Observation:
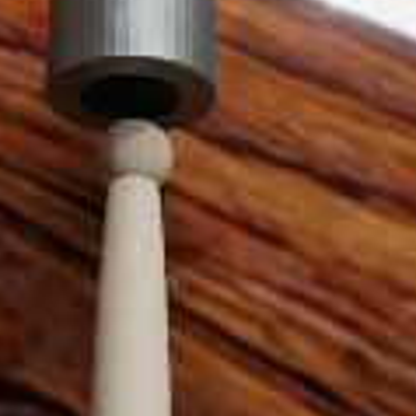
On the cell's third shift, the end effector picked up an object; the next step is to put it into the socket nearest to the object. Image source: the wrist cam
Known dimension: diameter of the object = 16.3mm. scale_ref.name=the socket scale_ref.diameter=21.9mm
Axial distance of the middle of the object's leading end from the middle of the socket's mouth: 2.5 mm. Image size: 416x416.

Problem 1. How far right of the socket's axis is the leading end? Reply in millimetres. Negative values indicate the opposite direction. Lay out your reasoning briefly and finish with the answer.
Leading end at x=134, y=124, socket at x=130, y=99
Gap along the axis ≈ 2.5 mm
Pushed straight in, it lands at x=134, y=113
Its miss has a component of 4.5 px right
Scale that way ≈ 4.77 px/mm
Offset = 4.5 / 4.77 = 0.9 mm
So: 0.9
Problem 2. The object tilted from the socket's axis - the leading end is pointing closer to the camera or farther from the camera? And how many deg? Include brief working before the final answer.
If it were straight, the object would be seen about 65° from end-on
It's seen about 60° from end-on
Its tail end leans 65 - 60 = 5° closer to the camera, so its leading end points farther from the camera
So: Farther, 5 degrees
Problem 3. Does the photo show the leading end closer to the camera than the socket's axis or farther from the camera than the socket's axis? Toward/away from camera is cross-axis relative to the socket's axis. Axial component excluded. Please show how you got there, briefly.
Leading end at x=134, y=124, socket at x=130, y=99
Gap along the axis ≈ 2.5 mm
Pushed straight in, it lands at x=134, y=113
Its miss has a component of 14.6 px farther from the camera
Scale that way ≈ 2.12 px/mm
Offset = 14.6 / 2.12 = 6.9 mm
So: Farther
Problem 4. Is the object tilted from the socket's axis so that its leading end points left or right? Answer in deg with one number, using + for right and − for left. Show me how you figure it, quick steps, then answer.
Leading end at x=134, y=124
50 mm back along its center line: x=131, y=351
If it were straight, that would be at x=130, y=357
The difference has a component of 0.8 px right
At about 5.21 px/mm, that's 0.8 / 5.21 = 0.2 mm
Its tail end leans asin(0.2 / 50) = 0° that way
So: 0
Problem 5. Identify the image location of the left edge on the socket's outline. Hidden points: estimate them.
x=77, y=98
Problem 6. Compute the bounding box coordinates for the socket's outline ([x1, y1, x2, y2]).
[78, 74, 182, 121]
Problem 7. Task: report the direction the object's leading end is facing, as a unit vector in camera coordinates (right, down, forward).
[0.04, -0.88, 0.47]
